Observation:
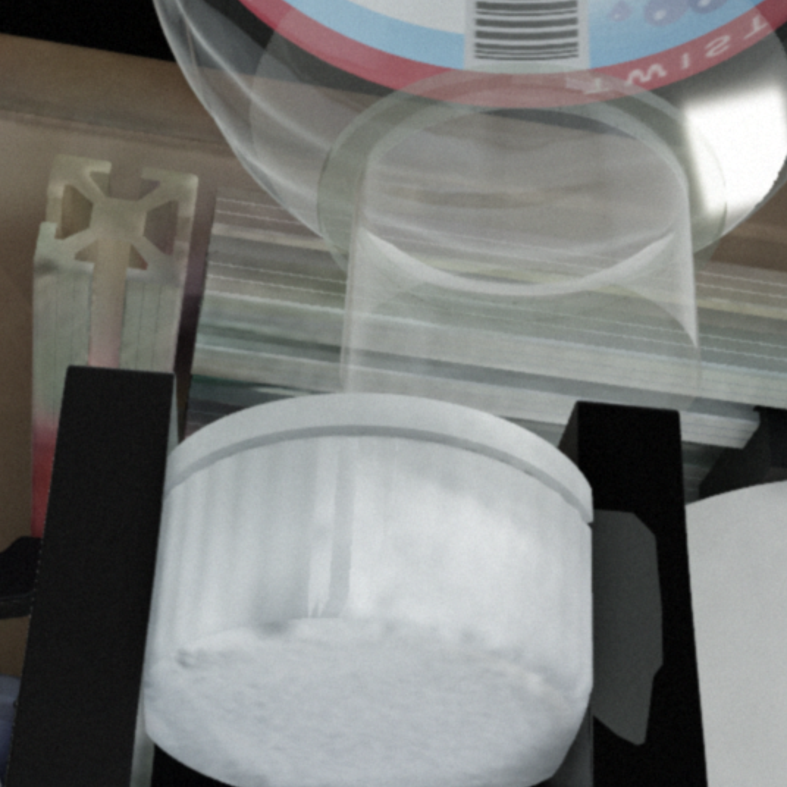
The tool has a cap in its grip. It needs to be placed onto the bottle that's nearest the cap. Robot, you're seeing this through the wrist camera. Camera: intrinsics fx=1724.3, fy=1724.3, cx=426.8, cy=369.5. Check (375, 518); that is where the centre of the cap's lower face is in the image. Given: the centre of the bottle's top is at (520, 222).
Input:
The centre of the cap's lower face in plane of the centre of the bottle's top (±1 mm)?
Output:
No
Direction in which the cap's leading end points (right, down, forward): [0.03, -0.82, 0.58]
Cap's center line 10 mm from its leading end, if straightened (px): (366, 662)
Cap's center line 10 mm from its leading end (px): (366, 660)

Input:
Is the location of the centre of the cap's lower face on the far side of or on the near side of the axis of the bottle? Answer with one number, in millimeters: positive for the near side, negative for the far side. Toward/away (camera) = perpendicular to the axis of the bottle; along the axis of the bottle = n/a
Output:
1

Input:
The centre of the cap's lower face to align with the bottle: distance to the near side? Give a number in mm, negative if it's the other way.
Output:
-1
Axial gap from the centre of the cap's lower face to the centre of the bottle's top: 25 mm

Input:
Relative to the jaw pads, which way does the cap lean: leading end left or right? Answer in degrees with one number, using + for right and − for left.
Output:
1.1

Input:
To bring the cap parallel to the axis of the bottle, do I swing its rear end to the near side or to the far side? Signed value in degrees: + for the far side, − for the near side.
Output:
1.1

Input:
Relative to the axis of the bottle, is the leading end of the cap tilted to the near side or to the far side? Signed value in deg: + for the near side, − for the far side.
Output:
-1.1
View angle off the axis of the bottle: 50.8°
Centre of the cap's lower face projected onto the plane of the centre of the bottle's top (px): (394, 213)
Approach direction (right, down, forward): [0.04, -0.83, 0.56]
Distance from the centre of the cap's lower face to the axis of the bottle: 9 mm
